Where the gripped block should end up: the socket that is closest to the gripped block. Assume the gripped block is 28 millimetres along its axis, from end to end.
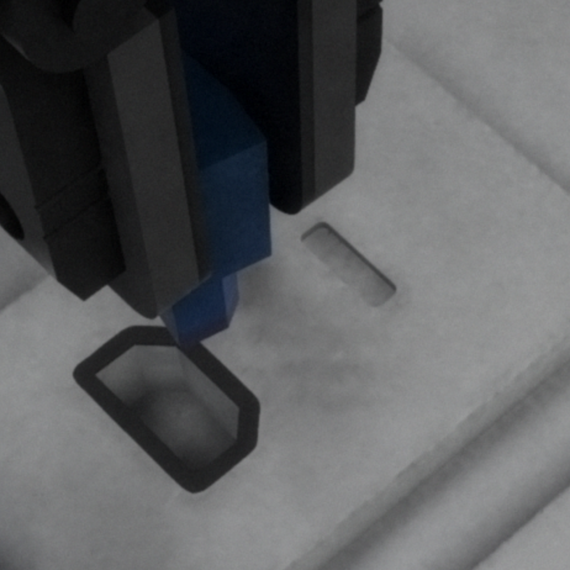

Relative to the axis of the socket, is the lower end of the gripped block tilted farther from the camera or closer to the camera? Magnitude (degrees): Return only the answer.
Closer, 2°

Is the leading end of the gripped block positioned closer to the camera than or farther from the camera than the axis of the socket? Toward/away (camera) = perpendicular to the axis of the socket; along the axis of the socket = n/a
Closer

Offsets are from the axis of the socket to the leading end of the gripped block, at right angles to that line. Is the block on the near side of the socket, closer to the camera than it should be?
Yes

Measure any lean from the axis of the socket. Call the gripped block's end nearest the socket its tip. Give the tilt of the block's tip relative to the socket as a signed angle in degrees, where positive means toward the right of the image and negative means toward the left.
-3°

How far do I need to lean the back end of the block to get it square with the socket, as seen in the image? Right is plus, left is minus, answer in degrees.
-3°
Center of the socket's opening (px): (175, 398)
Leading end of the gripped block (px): (176, 275)
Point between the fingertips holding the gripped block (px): (178, 143)
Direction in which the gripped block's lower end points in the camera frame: [0.01, 0.44, 0.90]
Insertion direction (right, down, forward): [0.05, 0.39, 0.92]
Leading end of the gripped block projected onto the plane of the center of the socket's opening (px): (208, 405)
